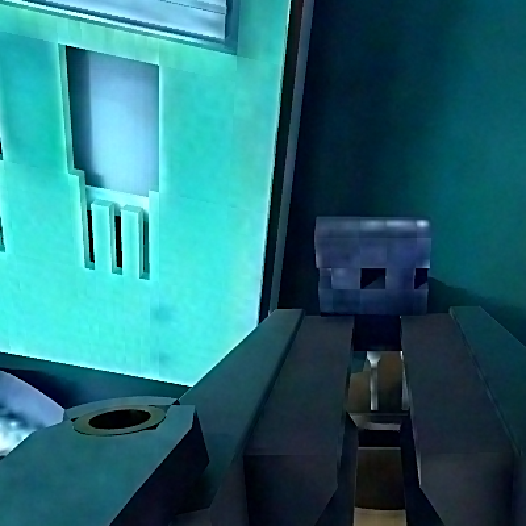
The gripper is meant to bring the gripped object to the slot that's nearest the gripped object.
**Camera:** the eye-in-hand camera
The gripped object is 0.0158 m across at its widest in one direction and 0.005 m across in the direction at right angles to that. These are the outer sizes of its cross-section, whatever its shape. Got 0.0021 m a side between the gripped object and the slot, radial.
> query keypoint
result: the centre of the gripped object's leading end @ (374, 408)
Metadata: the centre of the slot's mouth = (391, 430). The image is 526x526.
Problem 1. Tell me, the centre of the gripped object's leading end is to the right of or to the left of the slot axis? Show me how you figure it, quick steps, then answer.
Leading end at (374, 408), slot at (391, 430)
Gap along the axis ≈ 2.7 mm
Pushed straight in, it lands at (374, 421)
Its miss has a component of 16.5 px left
Scale that way ≈ 5.66 px/mm
Offset = 16.5 / 5.66 = 2.9 mm
=> Left
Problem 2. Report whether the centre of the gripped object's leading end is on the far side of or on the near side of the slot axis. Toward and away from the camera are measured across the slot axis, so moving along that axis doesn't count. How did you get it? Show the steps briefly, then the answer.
Leading end at (374, 408), slot at (391, 430)
Gap along the axis ≈ 2.7 mm
Pushed straight in, it lands at (374, 421)
Its miss has a component of 10.2 px to the far side
Scale that way ≈ 3.38 px/mm
Offset = 10.2 / 3.38 = 3.0 mm
=> Far side
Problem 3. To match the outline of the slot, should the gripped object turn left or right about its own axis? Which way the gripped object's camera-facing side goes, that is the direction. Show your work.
Across its leading end, its midline runs from (340, 408) to (408, 409)
Matched to the slot, that would run from (340, 407) to (408, 410)
So it's rolled about 2° right
=> Left
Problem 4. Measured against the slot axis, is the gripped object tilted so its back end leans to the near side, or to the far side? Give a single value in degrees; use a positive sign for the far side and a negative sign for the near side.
-12
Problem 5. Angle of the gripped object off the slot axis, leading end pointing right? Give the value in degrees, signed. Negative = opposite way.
-1
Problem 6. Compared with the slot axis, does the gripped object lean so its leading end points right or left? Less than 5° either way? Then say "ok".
ok
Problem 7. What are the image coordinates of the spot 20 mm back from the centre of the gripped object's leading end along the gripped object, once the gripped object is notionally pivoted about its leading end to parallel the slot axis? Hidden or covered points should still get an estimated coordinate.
(370, 305)
